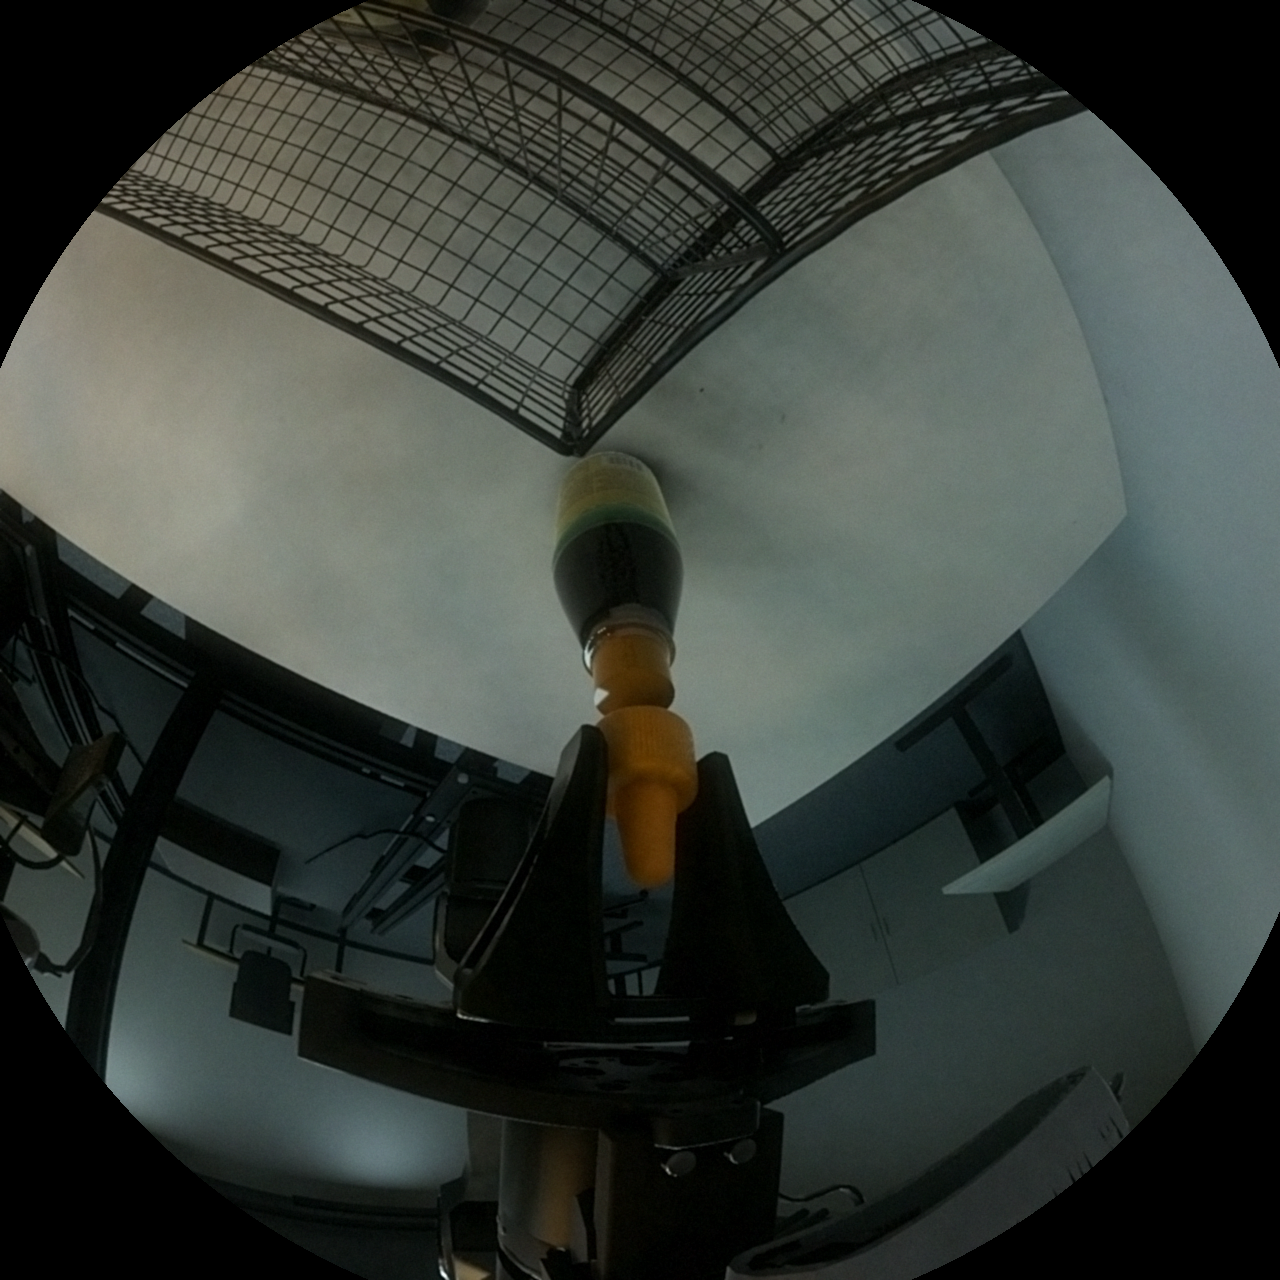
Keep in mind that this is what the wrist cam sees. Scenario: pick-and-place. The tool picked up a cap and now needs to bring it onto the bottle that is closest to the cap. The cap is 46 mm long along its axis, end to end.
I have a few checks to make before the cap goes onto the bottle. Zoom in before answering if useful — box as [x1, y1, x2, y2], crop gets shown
[480, 630, 810, 960]
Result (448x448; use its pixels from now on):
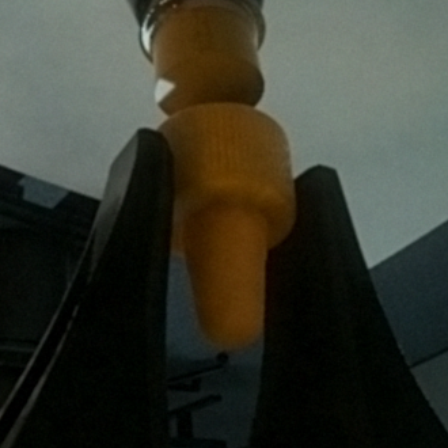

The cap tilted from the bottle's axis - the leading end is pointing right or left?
right

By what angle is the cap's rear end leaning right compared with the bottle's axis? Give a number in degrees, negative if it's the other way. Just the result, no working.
-2

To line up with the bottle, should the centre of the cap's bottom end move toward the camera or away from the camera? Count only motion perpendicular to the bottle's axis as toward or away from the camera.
toward

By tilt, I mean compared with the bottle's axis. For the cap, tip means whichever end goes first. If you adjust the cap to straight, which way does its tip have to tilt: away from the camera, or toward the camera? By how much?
Toward the camera, 4 degrees

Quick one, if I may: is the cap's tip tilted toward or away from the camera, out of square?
Away
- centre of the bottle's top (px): (210, 92)
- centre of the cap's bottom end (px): (217, 151)
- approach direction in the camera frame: [-0.11, -0.66, 0.75]
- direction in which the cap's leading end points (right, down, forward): [-0.06, -0.61, 0.79]
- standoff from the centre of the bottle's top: 13.6 mm
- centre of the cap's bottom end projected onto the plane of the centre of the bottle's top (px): (211, 104)
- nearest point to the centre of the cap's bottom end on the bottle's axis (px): (216, 139)
